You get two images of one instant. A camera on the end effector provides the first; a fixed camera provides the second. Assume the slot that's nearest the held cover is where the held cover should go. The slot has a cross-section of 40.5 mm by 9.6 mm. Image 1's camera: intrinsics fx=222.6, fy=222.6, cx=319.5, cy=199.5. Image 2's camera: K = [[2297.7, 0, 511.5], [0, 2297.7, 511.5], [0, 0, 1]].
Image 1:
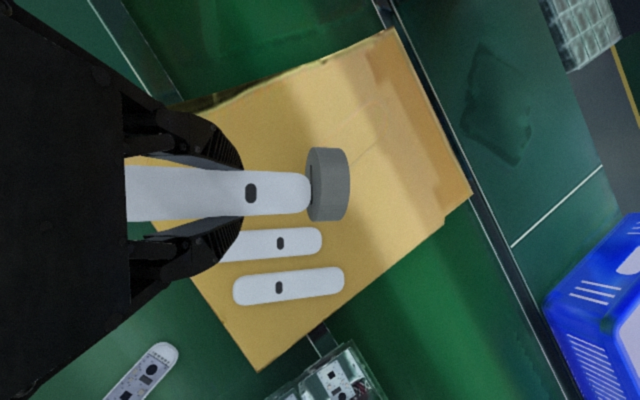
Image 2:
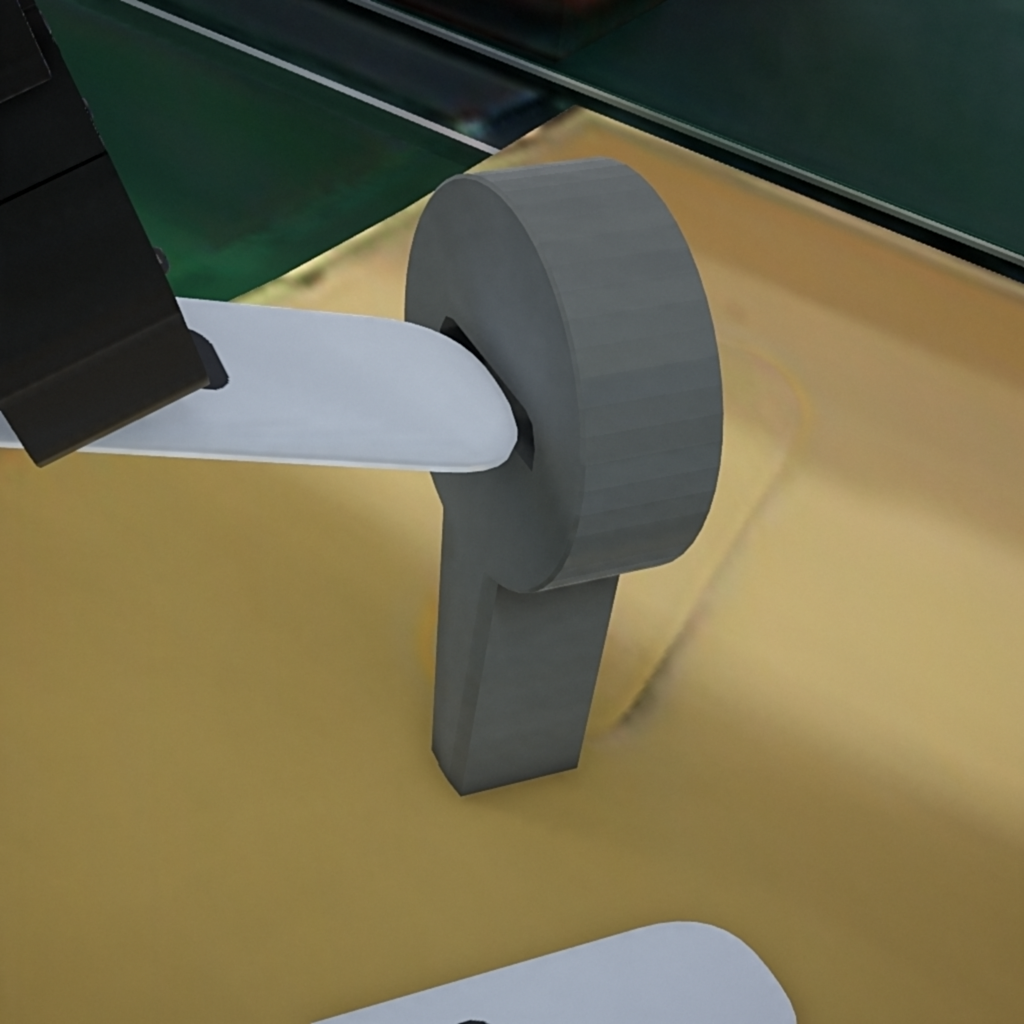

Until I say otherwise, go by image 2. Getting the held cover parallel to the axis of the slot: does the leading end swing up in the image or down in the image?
Up
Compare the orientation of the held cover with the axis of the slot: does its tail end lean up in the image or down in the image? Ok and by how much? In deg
12° up
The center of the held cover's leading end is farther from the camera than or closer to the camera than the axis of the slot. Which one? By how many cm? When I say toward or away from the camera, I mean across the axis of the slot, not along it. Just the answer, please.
0.9 cm closer
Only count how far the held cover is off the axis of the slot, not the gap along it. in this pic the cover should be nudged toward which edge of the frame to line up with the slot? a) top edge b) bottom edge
a
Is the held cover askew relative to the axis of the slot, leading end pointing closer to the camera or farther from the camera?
Farther
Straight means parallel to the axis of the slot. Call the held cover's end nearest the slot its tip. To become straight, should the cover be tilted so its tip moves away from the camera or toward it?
It should be tilted so its tip moves toward the camera.
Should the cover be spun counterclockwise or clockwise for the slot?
Counterclockwise
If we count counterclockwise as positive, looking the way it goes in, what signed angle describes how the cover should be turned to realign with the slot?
6°
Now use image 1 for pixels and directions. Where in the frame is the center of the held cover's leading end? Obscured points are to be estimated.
(310,192)
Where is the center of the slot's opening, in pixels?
(311,184)
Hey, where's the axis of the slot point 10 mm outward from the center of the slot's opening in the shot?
(301,184)
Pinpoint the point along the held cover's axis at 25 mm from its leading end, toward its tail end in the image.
(287,193)
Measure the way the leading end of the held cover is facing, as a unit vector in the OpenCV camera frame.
[0.86, -0.02, 0.51]
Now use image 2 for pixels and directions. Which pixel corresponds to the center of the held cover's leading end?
(500,396)
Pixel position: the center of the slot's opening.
(485,386)
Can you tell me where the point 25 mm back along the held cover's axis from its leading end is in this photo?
(374,386)
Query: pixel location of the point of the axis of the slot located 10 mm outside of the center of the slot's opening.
(433,394)
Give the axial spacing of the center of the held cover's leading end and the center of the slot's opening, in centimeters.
0.1
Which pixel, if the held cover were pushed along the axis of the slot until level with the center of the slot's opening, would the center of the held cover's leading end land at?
(507,395)
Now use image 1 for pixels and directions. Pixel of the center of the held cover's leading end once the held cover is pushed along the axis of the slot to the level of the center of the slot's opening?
(312,192)
